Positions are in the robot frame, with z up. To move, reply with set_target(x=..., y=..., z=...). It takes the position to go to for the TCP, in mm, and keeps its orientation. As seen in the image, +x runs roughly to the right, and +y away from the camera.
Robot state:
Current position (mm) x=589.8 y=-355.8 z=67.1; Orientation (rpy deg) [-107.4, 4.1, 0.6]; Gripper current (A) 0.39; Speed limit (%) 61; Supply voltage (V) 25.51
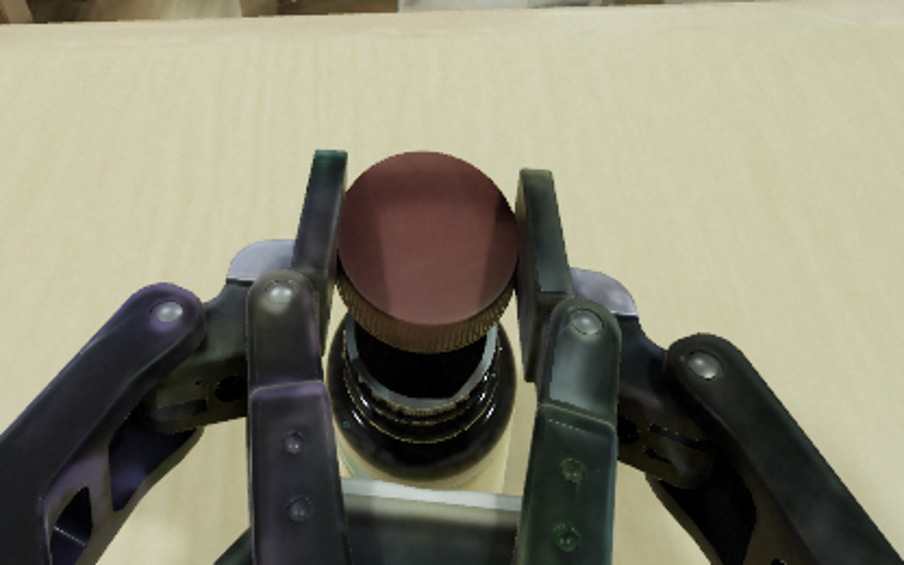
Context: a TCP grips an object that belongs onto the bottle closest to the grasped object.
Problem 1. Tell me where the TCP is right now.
x=589.8 y=-355.8 z=67.1
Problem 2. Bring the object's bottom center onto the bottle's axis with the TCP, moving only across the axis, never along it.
set_target(x=589.2, y=-362.9, z=67.1)
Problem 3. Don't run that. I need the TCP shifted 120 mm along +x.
set_target(x=709.8, y=-355.8, z=67.1)
